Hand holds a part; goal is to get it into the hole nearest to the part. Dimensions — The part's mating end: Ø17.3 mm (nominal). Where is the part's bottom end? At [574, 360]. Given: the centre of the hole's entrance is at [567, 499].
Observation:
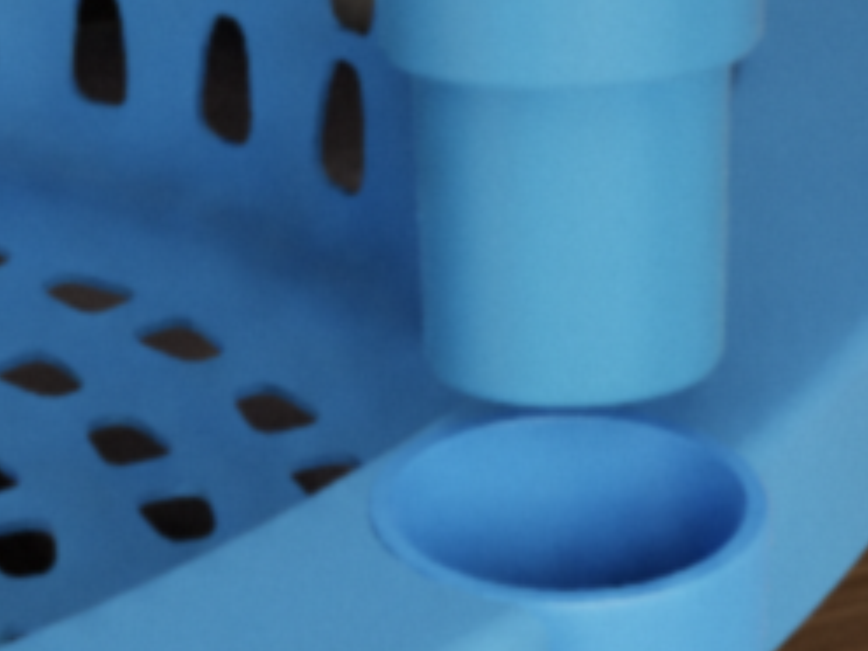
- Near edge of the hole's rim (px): [566, 589]

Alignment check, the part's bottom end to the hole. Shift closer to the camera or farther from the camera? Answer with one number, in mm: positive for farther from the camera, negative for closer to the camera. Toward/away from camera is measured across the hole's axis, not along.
-10.4

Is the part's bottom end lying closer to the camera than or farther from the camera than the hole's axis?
Farther
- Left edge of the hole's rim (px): [393, 498]
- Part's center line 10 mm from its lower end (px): [572, 189]
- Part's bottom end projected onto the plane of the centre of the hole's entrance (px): [573, 411]
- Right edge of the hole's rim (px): [742, 500]

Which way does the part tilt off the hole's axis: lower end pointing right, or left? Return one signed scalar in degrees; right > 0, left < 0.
1
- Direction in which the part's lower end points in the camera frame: [0.04, 0.88, 0.48]

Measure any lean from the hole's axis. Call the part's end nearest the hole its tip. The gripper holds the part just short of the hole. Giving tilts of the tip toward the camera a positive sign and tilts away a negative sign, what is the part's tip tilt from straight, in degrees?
+8°

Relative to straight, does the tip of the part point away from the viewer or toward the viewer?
toward
